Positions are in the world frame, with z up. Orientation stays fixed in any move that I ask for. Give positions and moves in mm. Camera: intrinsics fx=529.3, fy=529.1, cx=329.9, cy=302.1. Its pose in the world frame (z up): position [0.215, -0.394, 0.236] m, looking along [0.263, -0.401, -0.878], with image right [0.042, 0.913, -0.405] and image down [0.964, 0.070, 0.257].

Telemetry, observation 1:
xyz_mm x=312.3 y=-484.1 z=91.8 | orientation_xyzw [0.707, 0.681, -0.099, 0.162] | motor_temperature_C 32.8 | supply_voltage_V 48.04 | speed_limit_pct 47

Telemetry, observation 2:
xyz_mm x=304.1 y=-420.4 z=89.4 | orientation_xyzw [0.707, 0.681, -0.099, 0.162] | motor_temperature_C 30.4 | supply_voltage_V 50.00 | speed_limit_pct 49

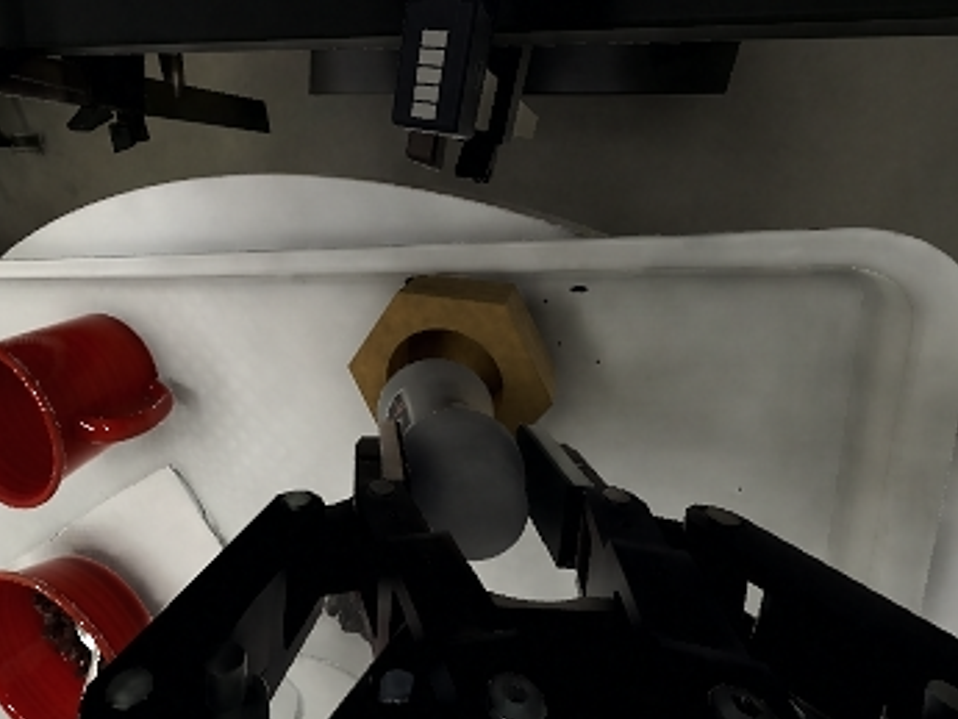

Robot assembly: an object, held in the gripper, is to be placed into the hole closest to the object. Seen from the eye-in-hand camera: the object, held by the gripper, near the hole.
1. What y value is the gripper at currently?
-420.4

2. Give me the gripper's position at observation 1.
x=312.3 y=-484.1 z=91.8
